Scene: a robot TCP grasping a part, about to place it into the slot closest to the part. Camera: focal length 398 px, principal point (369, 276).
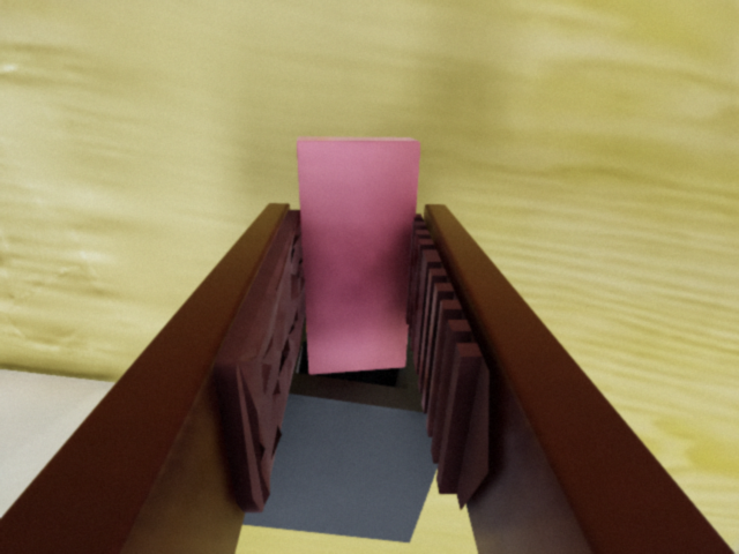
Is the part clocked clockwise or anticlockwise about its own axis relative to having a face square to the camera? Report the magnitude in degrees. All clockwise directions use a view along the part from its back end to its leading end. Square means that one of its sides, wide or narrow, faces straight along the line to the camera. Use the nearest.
Anticlockwise, 7 deg
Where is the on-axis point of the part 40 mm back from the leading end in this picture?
(357, 170)
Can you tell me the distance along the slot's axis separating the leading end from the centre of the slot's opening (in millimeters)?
4 mm
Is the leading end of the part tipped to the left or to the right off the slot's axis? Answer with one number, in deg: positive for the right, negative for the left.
10
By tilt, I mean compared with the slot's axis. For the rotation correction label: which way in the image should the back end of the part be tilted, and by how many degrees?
Right, 10°
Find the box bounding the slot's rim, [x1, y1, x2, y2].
[295, 341, 407, 389]
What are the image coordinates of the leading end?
(356, 360)
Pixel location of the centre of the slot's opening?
(353, 364)
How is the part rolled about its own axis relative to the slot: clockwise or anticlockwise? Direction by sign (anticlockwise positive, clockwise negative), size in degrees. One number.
8
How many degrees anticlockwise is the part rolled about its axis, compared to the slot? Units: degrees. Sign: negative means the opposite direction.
8
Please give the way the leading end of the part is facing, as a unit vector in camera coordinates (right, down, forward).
[-0.02, 0.91, 0.41]
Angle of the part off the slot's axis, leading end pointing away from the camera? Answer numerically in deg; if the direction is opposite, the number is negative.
1
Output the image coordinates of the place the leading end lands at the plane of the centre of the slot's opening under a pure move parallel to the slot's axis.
(352, 377)
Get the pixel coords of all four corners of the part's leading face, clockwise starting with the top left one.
(308, 354), (398, 347), (405, 367), (308, 375)
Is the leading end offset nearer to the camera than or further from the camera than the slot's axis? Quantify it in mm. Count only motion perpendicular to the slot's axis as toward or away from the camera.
Nearer, 5 mm
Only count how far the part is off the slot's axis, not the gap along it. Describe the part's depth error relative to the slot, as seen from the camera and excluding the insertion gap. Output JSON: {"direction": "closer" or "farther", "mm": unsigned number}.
{"direction": "closer", "mm": 5}
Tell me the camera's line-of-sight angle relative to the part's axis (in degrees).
54 deg
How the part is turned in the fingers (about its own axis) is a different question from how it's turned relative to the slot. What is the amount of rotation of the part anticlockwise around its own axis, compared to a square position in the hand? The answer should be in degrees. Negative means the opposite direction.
7
